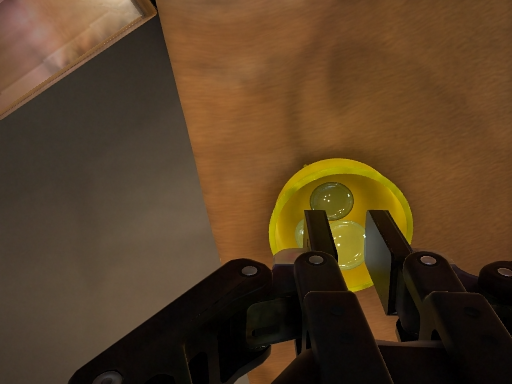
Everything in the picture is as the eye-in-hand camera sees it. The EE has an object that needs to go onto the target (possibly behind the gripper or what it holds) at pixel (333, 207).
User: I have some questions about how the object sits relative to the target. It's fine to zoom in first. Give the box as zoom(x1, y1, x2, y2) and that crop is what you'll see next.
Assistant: zoom(250, 140, 380, 270)
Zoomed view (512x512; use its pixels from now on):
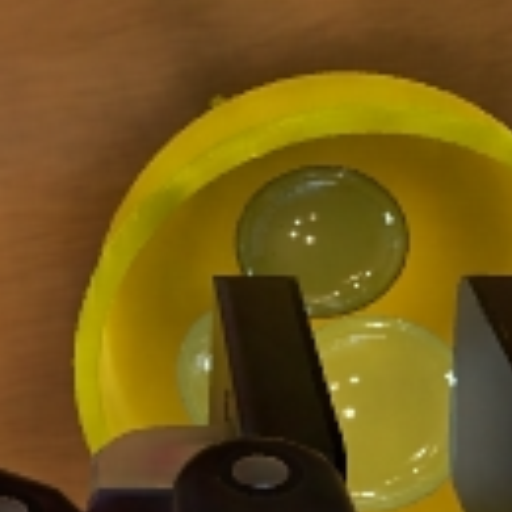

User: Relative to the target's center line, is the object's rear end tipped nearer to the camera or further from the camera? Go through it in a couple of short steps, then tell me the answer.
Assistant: Leading end at (363, 404)
10 mm back along its center line: (381, 449)
If it were straight, that would be at (379, 458)
The difference has a component of 7.5 px nearer to the camera
At about 9.24 px/mm, that's 7.5 / 9.24 = 0.8 mm
Its rear end leans asin(0.8 / 10) = 5° that way, so its leading end points further from the camera
Final answer: nearer

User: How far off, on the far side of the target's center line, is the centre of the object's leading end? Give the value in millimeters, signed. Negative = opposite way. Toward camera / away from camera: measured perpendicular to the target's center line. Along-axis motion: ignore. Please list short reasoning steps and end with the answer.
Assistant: Leading end at (363, 404), target at (327, 265)
Gap along the axis ≈ 35.3 mm
Pushed straight on, it lands at (318, 251)
Its miss has a component of 15.5 px nearer to the camera
Scale that way ≈ 7.75 px/mm
Offset = 15.5 / 7.75 = 2.0 mm
Final answer: -2.0
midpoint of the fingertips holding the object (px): (371, 368)
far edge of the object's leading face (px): (390, 491)
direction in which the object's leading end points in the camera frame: [0.01, -0.31, 0.95]
